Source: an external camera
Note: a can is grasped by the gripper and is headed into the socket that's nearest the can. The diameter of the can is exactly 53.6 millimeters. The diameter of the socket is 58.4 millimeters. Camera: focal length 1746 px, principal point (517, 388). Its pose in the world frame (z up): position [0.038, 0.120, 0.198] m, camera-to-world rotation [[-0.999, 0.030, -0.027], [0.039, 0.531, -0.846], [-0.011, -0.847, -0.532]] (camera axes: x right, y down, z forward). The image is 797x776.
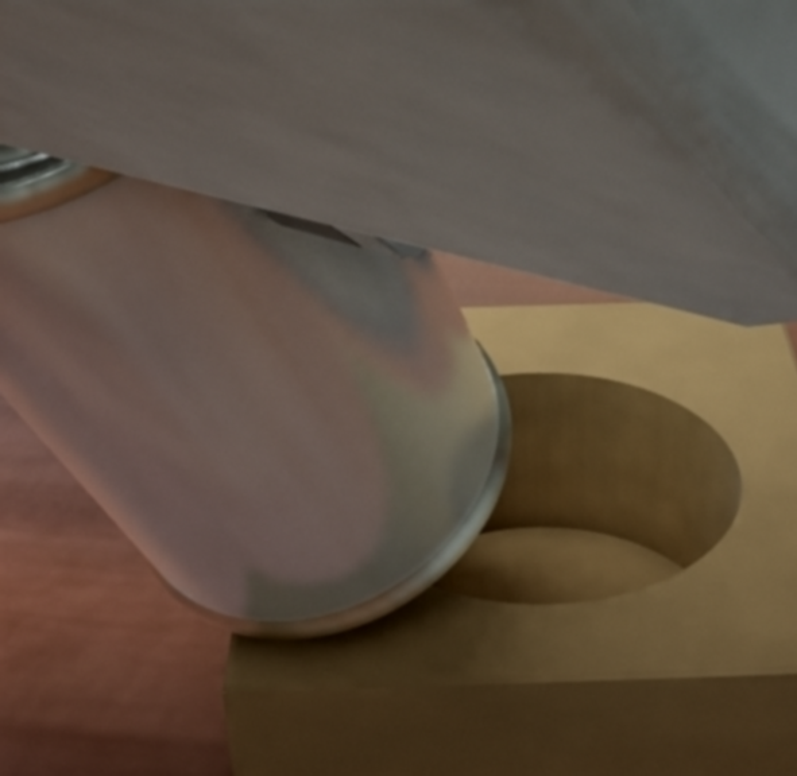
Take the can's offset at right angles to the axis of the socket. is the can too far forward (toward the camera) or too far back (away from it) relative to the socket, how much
too far forward, 11.3 mm
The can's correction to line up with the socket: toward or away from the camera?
Away
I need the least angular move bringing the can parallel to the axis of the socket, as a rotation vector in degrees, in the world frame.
[23, -15, 0]
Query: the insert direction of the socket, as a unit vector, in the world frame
[0.00, 0.00, -1.00]
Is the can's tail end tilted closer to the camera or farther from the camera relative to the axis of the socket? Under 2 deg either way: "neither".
closer
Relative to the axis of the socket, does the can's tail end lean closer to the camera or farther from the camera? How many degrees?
closer, 22.7 deg
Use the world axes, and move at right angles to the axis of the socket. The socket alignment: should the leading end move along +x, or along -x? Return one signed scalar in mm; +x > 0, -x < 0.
-30.3
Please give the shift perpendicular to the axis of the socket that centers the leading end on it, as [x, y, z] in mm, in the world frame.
[-30.3, -12.1, 0.0]
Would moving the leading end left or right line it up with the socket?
right
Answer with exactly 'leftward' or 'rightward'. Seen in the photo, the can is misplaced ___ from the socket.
leftward
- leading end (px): (322, 462)
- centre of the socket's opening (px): (541, 477)
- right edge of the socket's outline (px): (739, 468)
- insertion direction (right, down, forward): [0.01, 0.85, 0.53]
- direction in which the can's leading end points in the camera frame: [0.25, 0.55, 0.80]
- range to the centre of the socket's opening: 25.6 cm
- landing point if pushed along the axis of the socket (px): (328, 534)
